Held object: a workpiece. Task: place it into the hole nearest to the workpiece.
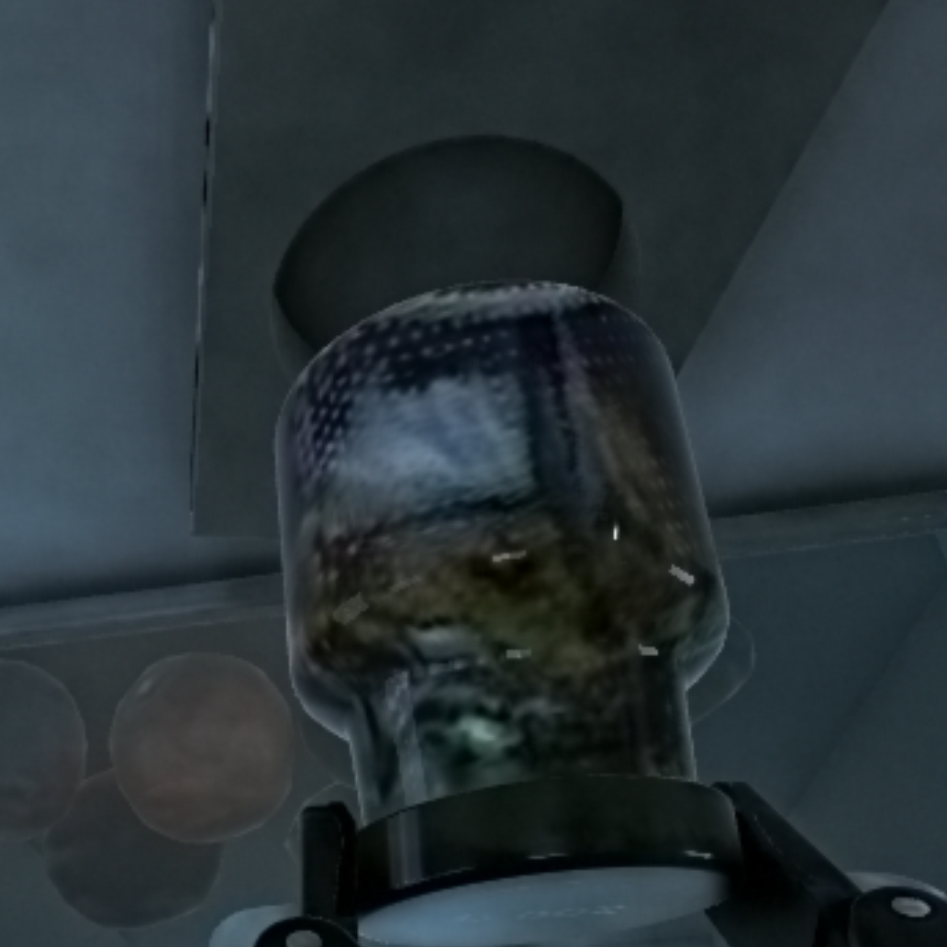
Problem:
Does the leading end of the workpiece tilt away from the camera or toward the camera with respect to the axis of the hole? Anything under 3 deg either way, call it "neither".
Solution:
toward

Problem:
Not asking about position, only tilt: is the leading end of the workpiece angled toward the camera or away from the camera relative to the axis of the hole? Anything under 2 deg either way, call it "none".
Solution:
toward

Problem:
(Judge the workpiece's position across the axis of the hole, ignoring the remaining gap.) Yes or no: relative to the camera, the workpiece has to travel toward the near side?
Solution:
No

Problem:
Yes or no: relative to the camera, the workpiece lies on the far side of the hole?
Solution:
No
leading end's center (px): (467, 417)
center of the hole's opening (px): (453, 315)
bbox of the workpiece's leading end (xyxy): [281, 272, 659, 520]
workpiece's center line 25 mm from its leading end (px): (485, 536)
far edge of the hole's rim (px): (473, 443)
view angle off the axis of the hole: 41 deg
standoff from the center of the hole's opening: 31.8 mm
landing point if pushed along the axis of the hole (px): (448, 297)
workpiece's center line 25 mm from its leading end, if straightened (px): (484, 525)
